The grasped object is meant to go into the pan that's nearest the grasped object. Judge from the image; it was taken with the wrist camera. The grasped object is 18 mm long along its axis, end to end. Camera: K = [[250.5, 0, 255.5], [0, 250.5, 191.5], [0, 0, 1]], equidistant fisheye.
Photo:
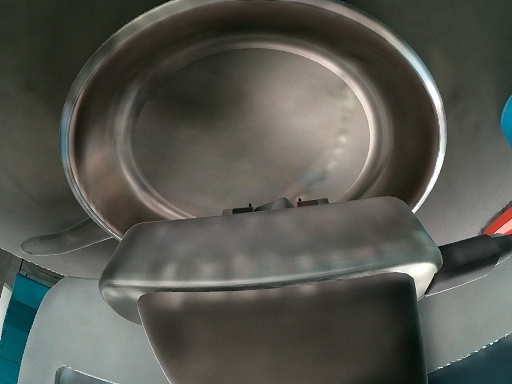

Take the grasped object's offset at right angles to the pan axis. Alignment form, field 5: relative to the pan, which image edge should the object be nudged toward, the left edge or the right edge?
Left edge
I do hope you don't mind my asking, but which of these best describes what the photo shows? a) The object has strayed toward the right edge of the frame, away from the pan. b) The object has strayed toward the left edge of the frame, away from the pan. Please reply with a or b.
a
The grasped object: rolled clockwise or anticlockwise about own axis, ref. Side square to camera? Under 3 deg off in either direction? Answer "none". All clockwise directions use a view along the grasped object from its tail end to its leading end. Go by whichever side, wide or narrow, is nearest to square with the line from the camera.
anticlockwise
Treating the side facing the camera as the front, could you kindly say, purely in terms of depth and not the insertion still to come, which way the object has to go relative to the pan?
Toward the back
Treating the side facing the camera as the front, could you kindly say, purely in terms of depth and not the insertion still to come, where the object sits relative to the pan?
In front of it
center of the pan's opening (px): (255, 211)
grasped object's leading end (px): (276, 208)
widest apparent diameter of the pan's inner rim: 371 px
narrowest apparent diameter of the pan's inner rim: 270 px
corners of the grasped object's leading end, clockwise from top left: (252, 206), (285, 193), (299, 210), (269, 221)
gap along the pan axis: 13.6 mm
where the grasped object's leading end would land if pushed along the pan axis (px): (274, 187)
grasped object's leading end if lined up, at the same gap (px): (256, 231)
